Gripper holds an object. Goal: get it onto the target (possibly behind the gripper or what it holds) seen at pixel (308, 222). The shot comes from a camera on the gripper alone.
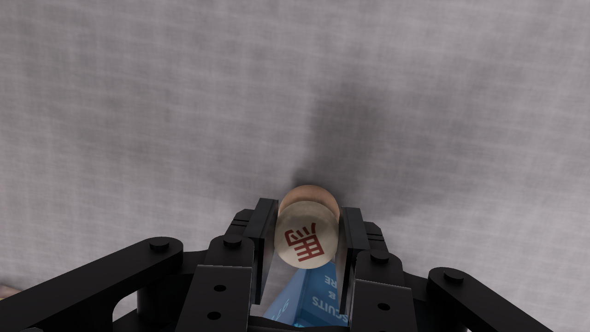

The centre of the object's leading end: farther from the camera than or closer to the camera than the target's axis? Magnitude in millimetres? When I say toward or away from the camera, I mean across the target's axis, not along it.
closer, 0.5 mm
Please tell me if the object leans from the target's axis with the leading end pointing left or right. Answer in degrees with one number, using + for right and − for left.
0
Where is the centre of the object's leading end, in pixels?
(307, 228)
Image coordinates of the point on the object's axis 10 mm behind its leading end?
(305, 241)
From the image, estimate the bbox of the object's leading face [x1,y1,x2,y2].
[276, 199, 338, 254]
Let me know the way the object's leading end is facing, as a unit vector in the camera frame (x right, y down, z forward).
[0.08, -0.36, 0.93]
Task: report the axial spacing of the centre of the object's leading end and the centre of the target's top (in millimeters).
5.0 mm
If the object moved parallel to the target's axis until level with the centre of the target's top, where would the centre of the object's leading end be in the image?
(307, 221)
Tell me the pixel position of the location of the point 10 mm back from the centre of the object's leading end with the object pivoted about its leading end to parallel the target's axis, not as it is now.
(305, 242)
